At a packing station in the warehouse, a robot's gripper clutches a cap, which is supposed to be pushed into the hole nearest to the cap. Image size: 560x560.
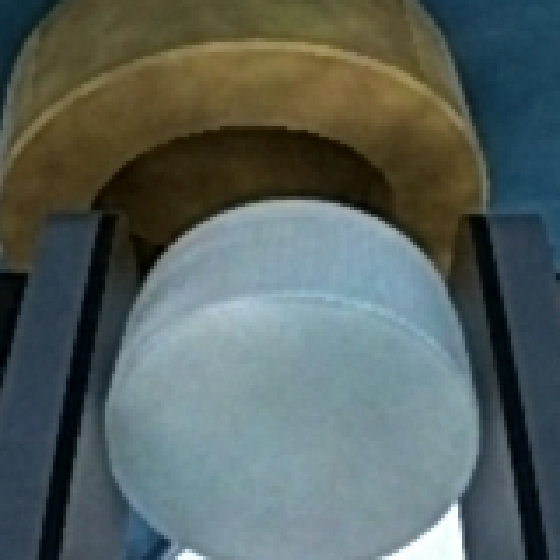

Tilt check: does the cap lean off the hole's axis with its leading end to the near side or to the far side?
far side
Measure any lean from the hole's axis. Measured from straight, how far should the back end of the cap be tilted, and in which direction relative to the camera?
24°, away from the camera
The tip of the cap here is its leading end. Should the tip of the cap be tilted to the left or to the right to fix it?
The tip should be tilted to the left.
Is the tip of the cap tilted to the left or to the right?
The tip is tilted to the right.
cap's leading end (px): [294, 341]
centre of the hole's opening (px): [242, 237]
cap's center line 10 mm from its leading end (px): [293, 407]
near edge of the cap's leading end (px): [287, 197]
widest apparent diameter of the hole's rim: 315 px
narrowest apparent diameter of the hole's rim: 196 px
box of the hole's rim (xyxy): [84, 125, 398, 323]
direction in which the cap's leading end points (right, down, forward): [-0.01, -0.45, 0.89]
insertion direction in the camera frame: [-0.12, -0.77, 0.63]
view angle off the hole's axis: 52°
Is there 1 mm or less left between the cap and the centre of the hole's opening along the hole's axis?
no
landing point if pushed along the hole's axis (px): [281, 234]
